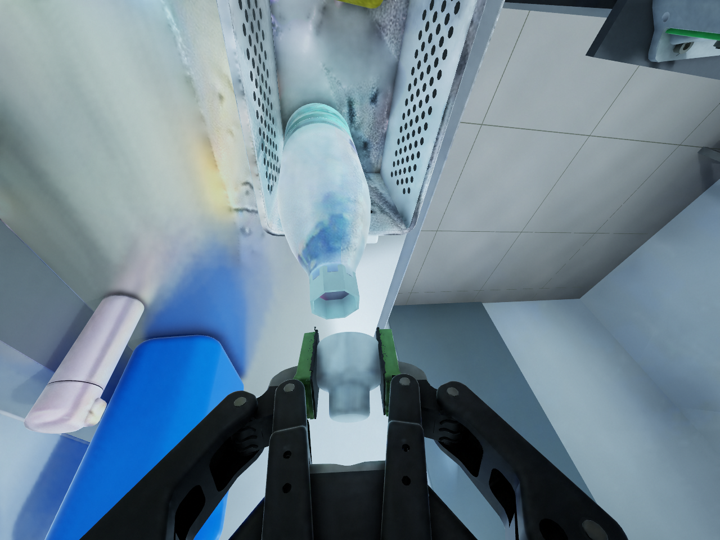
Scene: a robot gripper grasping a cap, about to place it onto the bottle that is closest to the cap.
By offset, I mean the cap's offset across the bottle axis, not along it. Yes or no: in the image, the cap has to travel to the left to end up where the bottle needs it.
Yes
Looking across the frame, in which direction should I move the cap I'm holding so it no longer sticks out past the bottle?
To the left.
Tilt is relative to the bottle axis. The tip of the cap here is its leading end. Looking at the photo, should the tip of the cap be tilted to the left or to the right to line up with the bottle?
To the left.
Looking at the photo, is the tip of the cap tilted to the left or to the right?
To the right.
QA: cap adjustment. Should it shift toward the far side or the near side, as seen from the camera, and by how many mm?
Near side, 13.6 mm
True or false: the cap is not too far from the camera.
False
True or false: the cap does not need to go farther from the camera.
True
